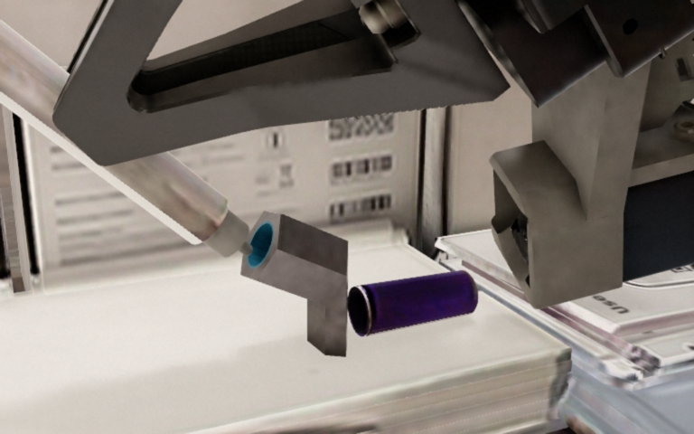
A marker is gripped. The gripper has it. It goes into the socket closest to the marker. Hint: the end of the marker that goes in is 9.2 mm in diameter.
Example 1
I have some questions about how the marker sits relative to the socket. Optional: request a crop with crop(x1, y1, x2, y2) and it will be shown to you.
crop(130, 120, 320, 310)
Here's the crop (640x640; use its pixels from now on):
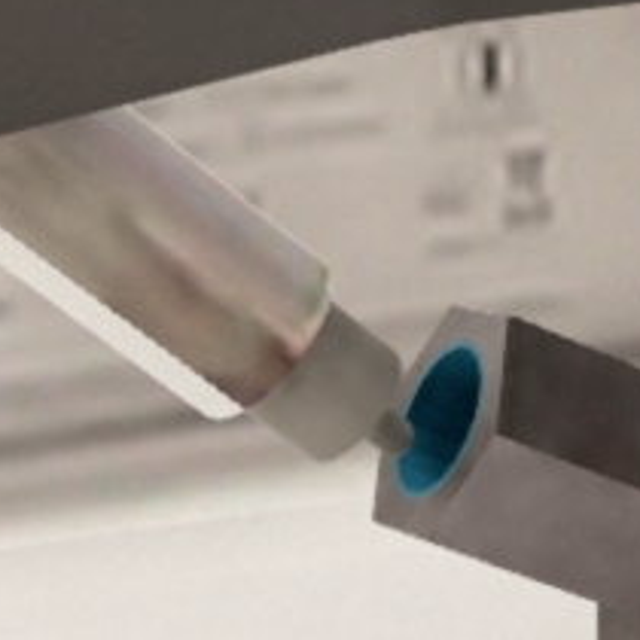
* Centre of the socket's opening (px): [438, 419]
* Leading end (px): [408, 447]
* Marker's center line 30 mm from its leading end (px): [72, 191]
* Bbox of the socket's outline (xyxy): [398, 347, 480, 492]
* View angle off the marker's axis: 63°
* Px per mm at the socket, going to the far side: 6.2
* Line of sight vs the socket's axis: 65°
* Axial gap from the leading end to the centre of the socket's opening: 0.6 mm
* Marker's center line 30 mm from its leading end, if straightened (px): [5, 295]
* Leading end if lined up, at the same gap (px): [431, 416]
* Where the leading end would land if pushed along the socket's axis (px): [415, 450]

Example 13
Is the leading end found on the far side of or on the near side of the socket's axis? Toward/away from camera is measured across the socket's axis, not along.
Far side

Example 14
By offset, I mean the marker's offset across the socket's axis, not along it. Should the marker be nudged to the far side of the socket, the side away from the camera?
No

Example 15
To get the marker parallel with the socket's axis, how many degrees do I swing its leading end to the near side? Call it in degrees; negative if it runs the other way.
+3

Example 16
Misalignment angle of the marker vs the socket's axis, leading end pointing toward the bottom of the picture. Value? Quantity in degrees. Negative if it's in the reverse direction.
+15

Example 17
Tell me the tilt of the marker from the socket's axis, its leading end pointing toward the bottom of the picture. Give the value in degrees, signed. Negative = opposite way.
+15
